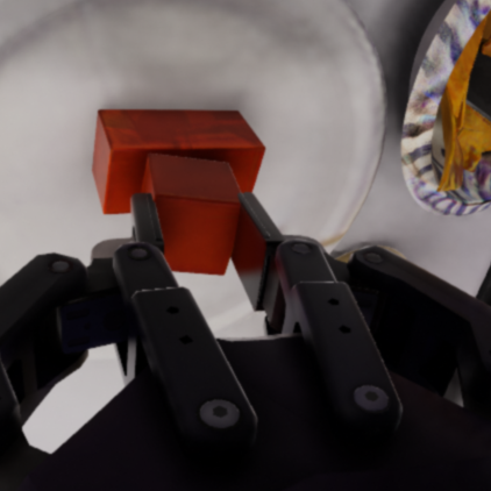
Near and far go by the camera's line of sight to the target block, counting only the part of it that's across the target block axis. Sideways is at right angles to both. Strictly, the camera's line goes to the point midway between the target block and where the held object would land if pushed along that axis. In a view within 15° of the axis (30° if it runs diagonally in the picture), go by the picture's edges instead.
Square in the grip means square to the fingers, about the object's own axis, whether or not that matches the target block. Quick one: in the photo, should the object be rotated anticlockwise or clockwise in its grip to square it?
It should be rotated anticlockwise in its grip.
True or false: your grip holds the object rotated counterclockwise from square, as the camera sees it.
False
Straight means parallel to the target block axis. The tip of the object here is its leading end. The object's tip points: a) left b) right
b
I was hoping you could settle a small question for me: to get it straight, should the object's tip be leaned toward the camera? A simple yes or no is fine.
Yes
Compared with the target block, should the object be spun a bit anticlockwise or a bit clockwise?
anticlockwise
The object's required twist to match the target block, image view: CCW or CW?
CCW
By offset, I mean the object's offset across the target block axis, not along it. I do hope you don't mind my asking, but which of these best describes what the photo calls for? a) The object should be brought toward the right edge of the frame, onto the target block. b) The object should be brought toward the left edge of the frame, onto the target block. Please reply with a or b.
a
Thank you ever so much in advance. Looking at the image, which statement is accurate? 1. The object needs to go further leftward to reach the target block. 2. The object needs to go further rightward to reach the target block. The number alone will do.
2
